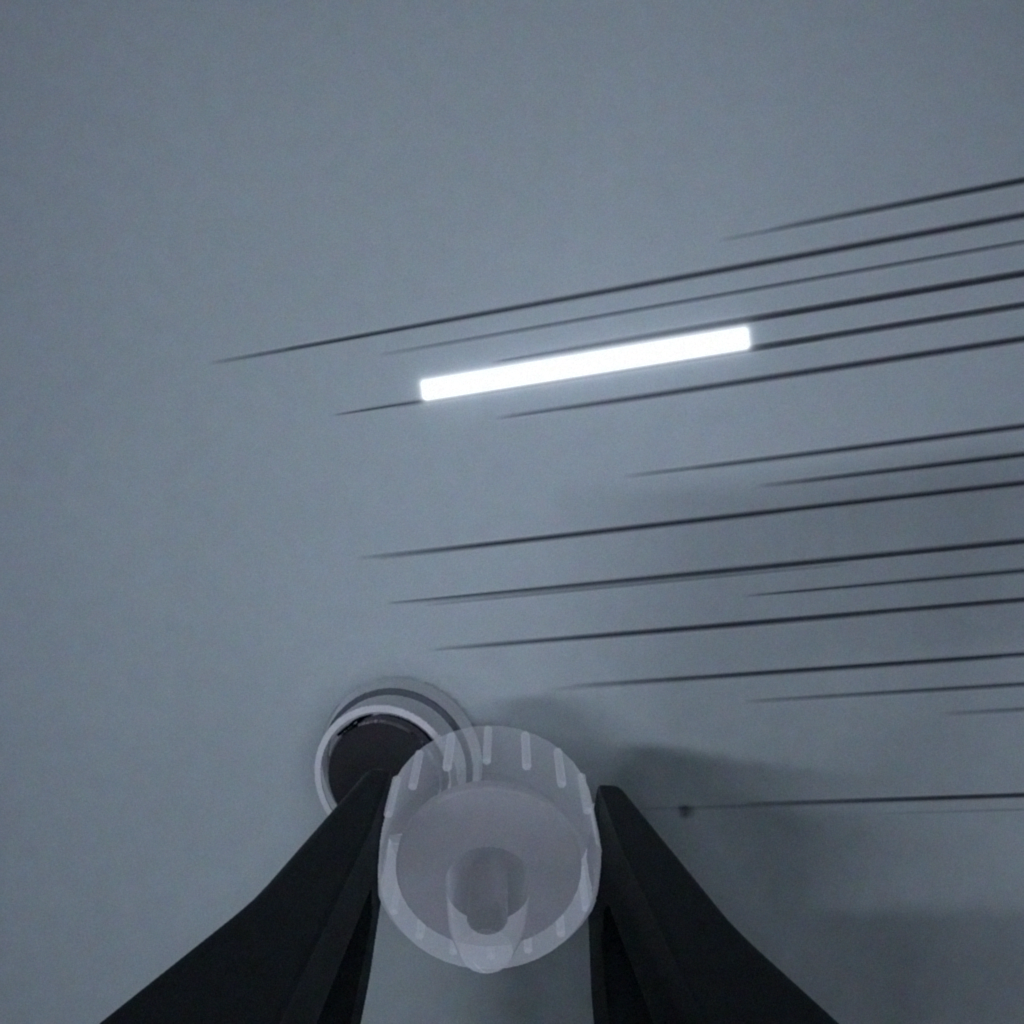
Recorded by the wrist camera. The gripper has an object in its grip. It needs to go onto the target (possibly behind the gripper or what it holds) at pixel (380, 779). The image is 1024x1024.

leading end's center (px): (490, 819)
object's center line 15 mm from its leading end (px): (487, 896)
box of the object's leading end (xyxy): [383, 721, 596, 911]
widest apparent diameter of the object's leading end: 212 px
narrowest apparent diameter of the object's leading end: 188 px
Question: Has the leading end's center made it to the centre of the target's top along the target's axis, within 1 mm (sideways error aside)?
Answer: no
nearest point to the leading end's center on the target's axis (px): (349, 816)
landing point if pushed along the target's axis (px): (508, 781)
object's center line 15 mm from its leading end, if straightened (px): (462, 878)
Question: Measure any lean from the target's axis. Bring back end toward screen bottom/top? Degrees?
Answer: Toward screen top, 8°
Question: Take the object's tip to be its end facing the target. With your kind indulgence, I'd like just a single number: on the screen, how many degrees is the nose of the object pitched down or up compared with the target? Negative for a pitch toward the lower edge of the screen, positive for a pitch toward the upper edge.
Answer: +8°
